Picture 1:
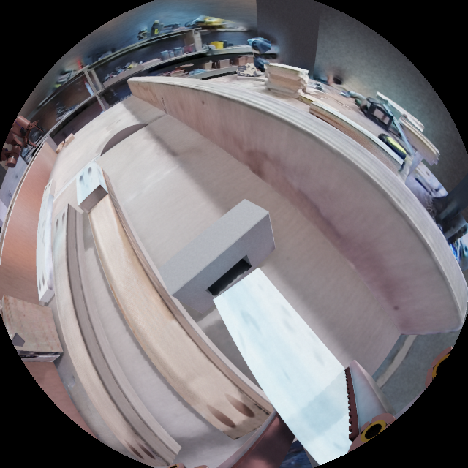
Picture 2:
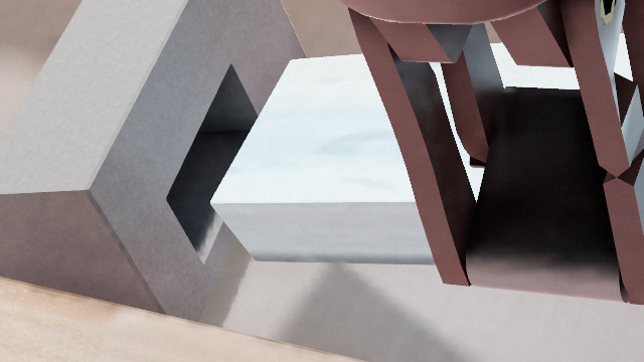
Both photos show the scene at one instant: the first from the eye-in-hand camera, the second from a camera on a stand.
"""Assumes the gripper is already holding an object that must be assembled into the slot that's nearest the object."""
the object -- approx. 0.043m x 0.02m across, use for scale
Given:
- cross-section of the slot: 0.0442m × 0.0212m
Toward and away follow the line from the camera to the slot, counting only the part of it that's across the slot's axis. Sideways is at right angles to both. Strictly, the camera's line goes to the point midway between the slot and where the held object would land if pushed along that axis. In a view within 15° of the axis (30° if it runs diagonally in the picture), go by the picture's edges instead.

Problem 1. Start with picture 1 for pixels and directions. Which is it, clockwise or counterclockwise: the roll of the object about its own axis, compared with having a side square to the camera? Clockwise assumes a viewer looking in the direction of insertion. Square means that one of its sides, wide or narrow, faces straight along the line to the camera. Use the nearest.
counterclockwise
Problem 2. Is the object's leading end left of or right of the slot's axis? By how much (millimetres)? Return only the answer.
left, 0.5 mm
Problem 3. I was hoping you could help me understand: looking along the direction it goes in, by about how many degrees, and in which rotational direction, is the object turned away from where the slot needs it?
3° counterclockwise
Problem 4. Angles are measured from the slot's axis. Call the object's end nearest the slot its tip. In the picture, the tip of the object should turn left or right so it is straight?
left
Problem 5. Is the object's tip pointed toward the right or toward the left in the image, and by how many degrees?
Toward the right, 9°
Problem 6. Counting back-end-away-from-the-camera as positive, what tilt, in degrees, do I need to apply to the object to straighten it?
8 degrees
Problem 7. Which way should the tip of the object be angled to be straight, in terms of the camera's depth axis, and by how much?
Toward the camera, 8°
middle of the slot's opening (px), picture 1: (230, 277)
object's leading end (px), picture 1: (240, 289)
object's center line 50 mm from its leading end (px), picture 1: (275, 340)
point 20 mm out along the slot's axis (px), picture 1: (245, 293)
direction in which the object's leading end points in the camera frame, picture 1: [-0.43, -0.49, 0.76]
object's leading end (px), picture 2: (272, 159)
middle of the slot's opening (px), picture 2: (217, 161)
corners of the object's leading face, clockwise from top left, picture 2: (290, 58), (331, 118), (254, 262), (207, 203)
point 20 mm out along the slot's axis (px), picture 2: (296, 157)
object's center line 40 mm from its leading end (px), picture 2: (420, 154)
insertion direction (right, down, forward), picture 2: [-0.90, 0.05, 0.44]
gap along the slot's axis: 14.4 mm
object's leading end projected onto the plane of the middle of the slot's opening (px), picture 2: (216, 162)
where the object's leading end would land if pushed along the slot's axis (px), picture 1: (229, 278)
